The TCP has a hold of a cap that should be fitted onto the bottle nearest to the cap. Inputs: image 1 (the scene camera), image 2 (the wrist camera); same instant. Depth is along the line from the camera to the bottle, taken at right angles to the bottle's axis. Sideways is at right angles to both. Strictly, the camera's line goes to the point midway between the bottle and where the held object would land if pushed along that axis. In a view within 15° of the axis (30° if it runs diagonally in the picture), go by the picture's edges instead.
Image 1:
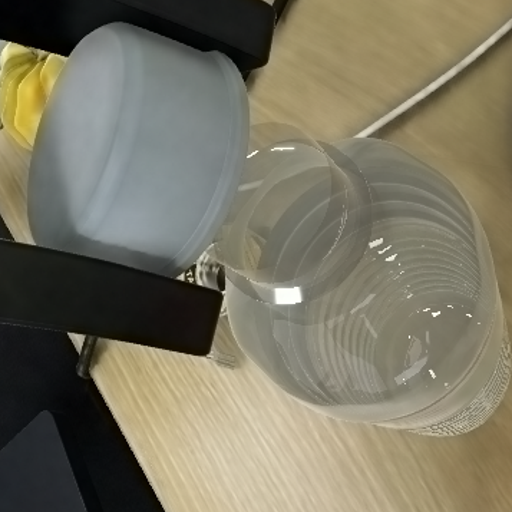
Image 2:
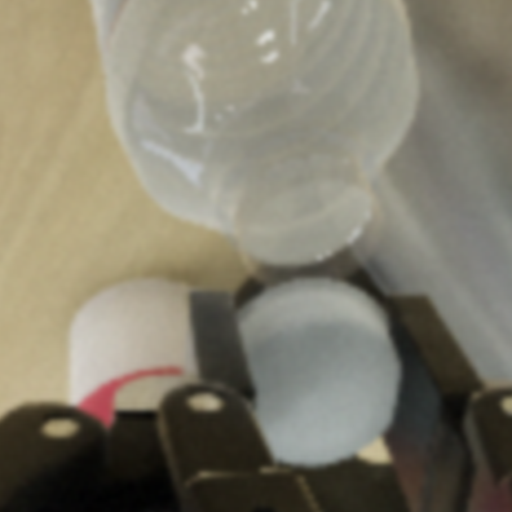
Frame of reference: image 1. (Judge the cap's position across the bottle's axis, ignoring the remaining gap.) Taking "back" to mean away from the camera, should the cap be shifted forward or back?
back
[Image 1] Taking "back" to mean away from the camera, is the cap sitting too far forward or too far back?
too far forward
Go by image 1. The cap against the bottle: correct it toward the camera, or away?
away
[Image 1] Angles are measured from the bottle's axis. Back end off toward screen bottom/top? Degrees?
Toward screen bottom, 12.7°
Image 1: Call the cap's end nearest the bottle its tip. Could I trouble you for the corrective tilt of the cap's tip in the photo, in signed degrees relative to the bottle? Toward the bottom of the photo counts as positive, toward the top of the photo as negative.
+12.7°
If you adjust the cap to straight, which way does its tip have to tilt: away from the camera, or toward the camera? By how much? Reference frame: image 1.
Away from the camera, 13.9 degrees
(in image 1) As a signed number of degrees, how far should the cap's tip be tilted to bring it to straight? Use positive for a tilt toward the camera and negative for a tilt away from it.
-13.9°
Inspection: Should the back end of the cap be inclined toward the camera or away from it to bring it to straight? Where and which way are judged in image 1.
The back end should be inclined 13.9° toward the camera.
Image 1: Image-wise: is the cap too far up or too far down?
Too far down
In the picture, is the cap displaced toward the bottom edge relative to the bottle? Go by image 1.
Yes
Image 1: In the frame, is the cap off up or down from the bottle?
down
